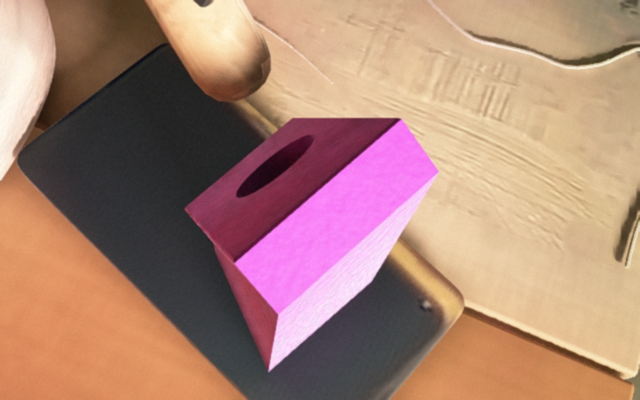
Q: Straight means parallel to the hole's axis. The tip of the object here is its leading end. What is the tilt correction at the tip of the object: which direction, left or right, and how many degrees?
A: Right, 6.5°
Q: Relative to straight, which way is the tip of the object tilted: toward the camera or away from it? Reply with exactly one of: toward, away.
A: away
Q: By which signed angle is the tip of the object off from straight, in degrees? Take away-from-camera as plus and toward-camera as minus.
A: +2.7°
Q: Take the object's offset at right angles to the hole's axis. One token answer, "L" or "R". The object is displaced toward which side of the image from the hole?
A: R
